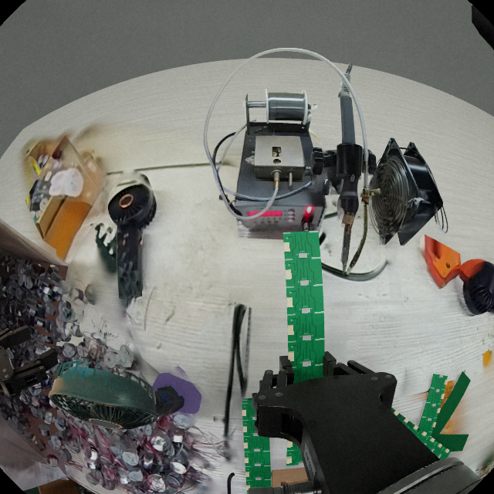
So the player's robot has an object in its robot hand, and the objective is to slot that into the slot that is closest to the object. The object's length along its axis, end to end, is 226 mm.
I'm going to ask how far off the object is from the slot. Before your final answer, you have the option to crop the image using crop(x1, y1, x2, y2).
crop(250, 394, 350, 494)
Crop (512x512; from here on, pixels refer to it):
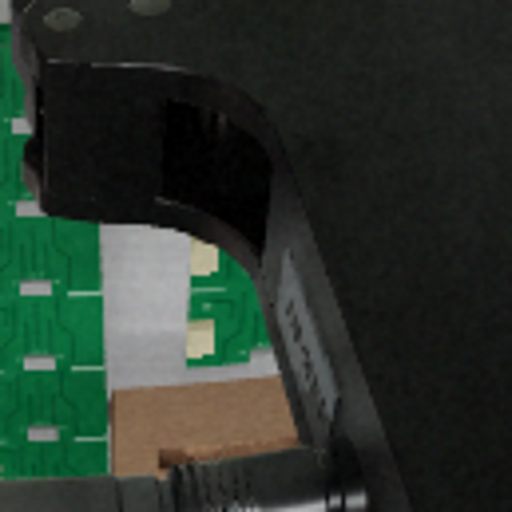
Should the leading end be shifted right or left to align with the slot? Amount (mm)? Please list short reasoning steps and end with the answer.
Leading end at [267, 363], slot at [242, 452]
Gap along the axis ≈ 30.3 mm
Pushed straight in, it lands at [262, 457]
Its miss has a component of 19.9 px right
Scale that way ≈ 5.06 px/mm
Offset = 19.9 / 5.06 = 3.9 mm
Final answer: Left, 3.9 mm
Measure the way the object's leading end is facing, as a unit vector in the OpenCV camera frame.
[0.03, 0.98, -0.20]
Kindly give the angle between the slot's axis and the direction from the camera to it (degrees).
43°
